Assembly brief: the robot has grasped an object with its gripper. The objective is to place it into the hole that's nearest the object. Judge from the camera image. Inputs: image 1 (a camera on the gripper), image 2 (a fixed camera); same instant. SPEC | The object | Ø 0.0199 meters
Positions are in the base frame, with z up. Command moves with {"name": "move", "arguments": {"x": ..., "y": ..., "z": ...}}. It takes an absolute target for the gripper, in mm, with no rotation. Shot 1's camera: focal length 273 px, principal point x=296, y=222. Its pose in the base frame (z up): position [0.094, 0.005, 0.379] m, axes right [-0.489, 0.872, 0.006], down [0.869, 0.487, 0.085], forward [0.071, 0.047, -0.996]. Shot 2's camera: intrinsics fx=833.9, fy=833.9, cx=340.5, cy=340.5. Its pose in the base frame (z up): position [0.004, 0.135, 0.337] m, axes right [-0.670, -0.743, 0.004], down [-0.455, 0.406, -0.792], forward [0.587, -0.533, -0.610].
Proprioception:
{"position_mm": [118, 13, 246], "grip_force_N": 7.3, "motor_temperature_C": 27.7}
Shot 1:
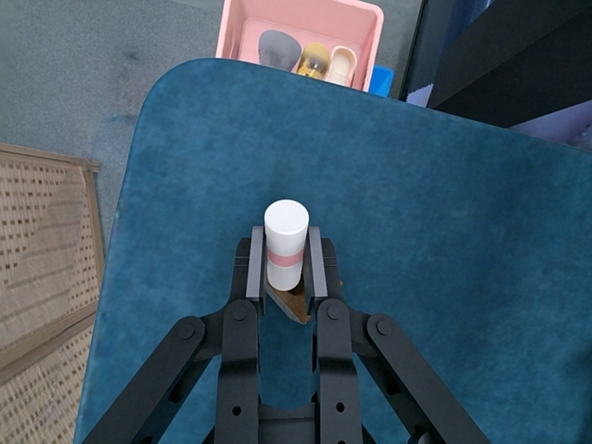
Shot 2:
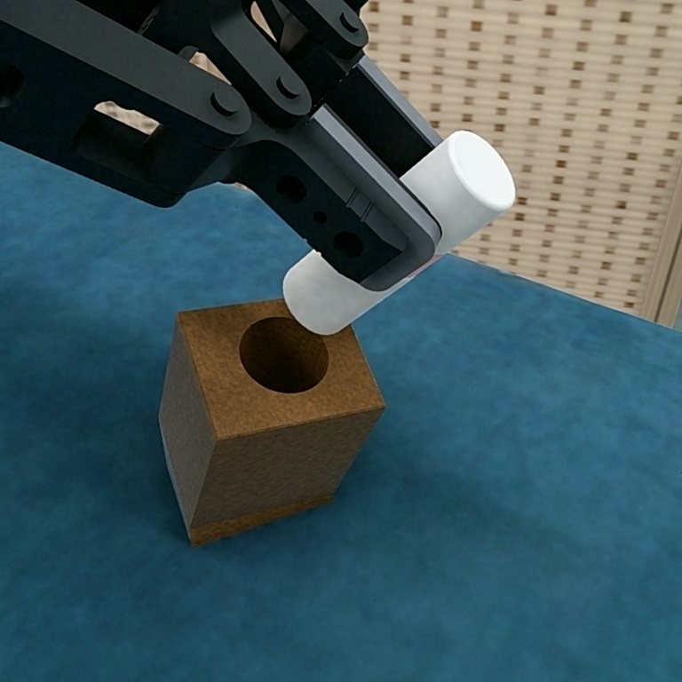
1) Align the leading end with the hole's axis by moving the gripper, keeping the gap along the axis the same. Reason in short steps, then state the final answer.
Now at [118, 13, 246]
Move by [-5, 11, -2]
x: 118 - 5 = 113
y: 13 + 11 = 24
z: 246 - 2 = 244
Answer: {"name": "move", "arguments": {"x": 113, "y": 24, "z": 244}}
